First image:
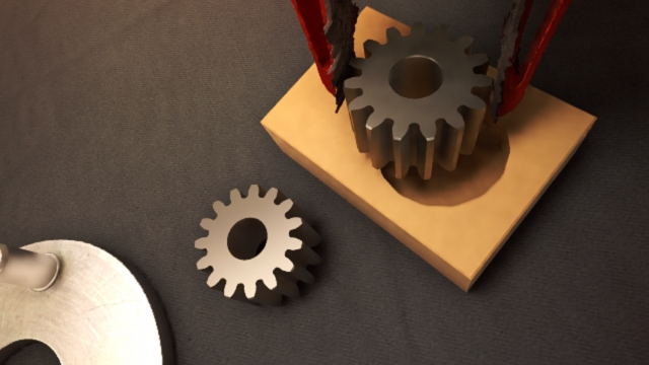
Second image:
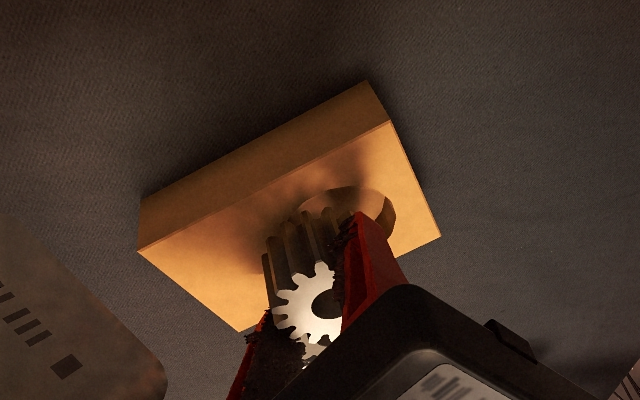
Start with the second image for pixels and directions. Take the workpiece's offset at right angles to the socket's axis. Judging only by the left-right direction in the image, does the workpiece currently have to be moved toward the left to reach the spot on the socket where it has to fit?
No
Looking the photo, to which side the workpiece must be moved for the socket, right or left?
Right
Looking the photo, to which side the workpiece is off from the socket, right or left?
Left
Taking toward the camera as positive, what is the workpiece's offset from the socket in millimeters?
-2.3 mm
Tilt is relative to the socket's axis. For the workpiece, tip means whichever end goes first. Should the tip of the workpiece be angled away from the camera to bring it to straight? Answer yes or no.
no
